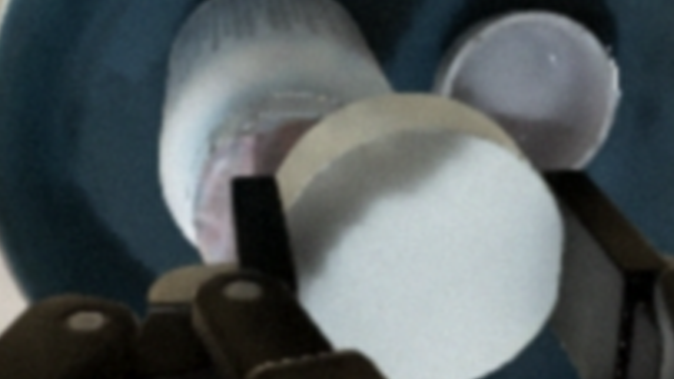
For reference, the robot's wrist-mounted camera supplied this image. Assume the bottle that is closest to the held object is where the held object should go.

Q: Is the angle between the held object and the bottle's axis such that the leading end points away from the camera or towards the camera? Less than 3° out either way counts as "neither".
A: neither

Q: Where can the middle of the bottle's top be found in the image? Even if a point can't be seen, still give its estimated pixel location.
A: (298, 218)

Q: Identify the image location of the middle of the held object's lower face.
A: (400, 220)

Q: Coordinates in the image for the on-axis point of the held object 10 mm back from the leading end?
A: (411, 247)

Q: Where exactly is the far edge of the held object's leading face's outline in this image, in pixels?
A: (432, 334)

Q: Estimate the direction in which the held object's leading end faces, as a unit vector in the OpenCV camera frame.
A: [0.00, -0.30, 0.95]

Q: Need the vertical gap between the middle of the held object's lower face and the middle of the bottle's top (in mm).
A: 11.7

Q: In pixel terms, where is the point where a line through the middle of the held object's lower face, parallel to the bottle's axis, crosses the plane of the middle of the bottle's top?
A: (388, 192)
